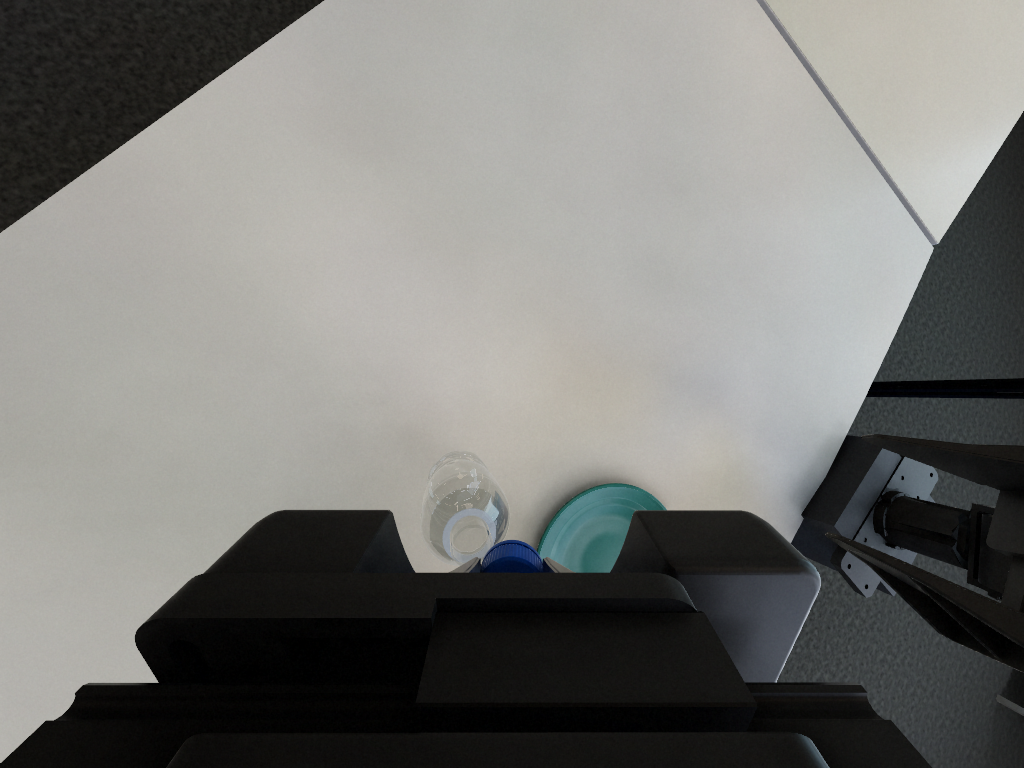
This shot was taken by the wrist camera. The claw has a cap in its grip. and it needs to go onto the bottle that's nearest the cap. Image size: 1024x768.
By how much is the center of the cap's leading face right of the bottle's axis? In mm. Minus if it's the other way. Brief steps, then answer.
Leading end at (512, 571), bottle at (471, 546)
Gap along the axis ≈ 30.4 mm
Pushed straight on, it lands at (500, 540)
Its miss has a component of 28.7 px right
Scale that way ≈ 1.82 px/mm
Offset = 28.7 / 1.82 = 15.8 mm
=> 15.8
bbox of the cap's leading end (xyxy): [480, 539, 544, 603]
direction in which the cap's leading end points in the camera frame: [0.03, 0.01, 1.00]
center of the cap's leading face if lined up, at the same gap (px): (478, 578)
